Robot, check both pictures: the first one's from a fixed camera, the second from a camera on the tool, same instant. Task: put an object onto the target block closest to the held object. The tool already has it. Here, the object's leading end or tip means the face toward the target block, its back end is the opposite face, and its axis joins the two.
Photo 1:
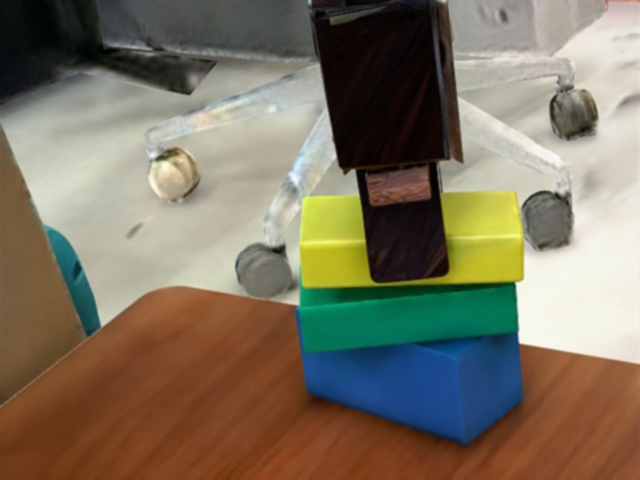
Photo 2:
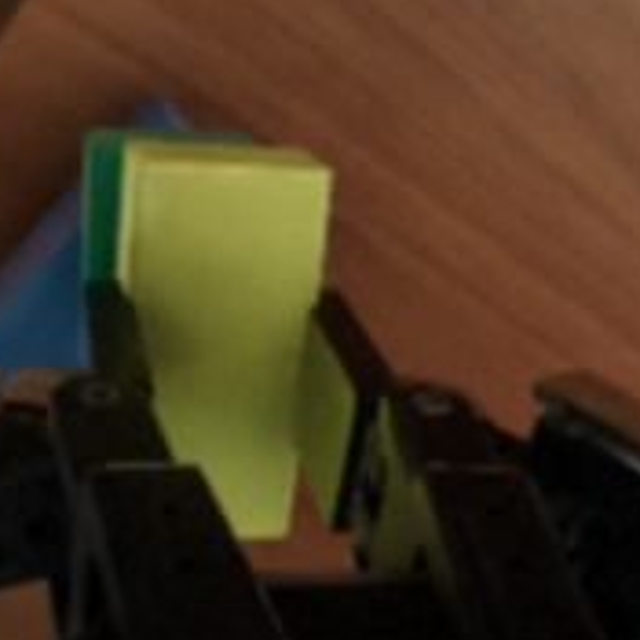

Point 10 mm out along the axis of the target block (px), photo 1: [401, 242]

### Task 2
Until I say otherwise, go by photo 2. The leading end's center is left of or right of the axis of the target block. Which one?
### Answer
Right
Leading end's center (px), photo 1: [411, 262]
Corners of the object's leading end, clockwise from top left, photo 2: [123, 138], [308, 148], [267, 496], [100, 494]
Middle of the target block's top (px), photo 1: [404, 274]

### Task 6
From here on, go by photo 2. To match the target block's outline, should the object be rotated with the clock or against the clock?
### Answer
against
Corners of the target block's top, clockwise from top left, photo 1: [298, 263], [506, 241], [517, 285], [298, 308]
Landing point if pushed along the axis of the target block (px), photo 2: [197, 315]
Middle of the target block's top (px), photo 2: [168, 327]
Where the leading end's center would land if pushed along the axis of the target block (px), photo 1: [413, 280]
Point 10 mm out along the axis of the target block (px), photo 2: [175, 352]

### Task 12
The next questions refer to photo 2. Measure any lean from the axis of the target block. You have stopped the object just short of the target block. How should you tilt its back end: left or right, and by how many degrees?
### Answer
Left, 2°

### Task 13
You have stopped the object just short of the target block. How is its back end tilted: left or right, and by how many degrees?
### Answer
Right, 2°
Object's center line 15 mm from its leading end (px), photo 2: [217, 363]

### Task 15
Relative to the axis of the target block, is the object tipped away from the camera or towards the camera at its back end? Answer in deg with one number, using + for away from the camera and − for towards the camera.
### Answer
-3

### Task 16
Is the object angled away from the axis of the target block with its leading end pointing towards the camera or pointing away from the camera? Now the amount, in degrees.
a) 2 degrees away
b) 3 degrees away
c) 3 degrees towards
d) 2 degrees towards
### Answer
b
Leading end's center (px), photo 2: [201, 329]
